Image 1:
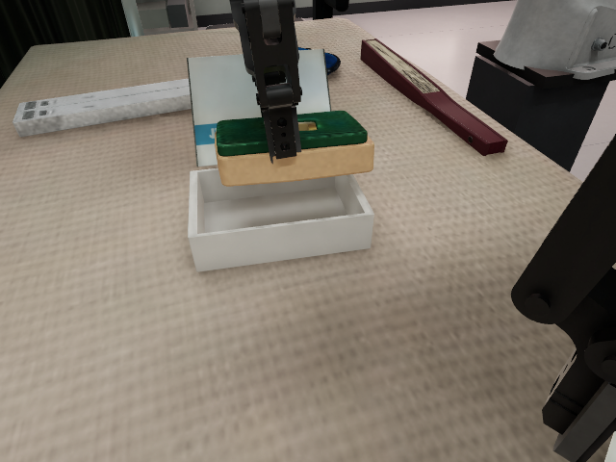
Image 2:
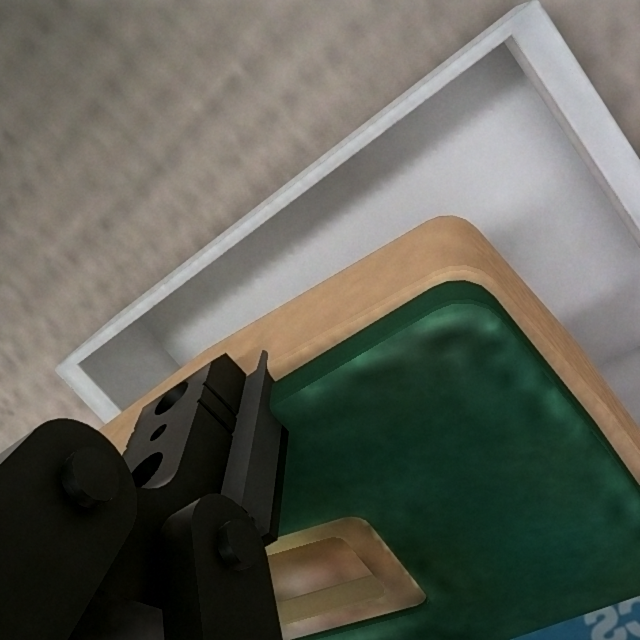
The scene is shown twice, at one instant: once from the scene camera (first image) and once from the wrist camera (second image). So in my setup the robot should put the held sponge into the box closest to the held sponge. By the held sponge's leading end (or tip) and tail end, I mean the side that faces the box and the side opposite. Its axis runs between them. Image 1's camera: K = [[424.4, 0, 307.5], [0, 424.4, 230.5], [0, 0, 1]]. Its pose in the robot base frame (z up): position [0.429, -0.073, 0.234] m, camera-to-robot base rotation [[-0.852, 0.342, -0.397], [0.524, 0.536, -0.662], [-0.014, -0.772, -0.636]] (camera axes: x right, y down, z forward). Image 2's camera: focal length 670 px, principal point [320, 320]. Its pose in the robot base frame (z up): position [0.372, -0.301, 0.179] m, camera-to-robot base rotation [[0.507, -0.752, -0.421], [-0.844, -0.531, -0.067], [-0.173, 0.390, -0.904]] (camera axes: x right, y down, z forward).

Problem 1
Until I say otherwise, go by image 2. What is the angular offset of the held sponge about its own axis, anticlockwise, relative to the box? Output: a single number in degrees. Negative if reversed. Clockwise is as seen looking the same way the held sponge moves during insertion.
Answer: -1

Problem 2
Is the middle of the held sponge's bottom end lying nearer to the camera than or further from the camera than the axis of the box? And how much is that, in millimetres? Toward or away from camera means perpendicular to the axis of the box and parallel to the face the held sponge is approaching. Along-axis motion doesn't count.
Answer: 12.3 mm further

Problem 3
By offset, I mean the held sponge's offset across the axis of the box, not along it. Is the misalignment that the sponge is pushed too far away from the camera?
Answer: Yes

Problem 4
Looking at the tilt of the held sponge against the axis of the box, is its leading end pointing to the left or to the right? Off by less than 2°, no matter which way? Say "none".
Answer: Left

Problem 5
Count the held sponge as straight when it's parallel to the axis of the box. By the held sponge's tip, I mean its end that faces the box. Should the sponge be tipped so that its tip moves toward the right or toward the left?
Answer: Its tip should move toward the right.

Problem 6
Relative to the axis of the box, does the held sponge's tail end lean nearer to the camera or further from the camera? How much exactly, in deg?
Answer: 6° further

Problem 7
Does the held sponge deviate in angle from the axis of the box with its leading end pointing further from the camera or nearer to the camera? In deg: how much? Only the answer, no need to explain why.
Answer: 6° nearer
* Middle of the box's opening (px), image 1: [275, 190]
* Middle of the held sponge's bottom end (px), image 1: [291, 163]
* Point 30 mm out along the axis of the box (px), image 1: [273, 157]
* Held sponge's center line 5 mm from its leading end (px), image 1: [291, 157]
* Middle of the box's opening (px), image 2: [377, 375]
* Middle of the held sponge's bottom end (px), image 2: [319, 464]
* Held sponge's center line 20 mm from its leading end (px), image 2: [311, 540]
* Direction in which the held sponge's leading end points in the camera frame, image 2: [0.08, -0.51, 0.86]
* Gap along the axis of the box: 21.1 mm
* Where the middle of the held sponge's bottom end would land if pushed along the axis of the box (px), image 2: [335, 412]
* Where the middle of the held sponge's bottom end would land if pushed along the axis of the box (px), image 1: [292, 186]

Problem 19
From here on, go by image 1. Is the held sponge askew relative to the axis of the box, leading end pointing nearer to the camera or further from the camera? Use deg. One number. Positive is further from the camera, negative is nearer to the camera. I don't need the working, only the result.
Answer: -9

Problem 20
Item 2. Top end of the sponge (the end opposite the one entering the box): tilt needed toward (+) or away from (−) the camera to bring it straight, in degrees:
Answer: 9°

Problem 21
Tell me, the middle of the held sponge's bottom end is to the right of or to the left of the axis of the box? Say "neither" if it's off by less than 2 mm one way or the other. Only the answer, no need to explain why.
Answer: Right
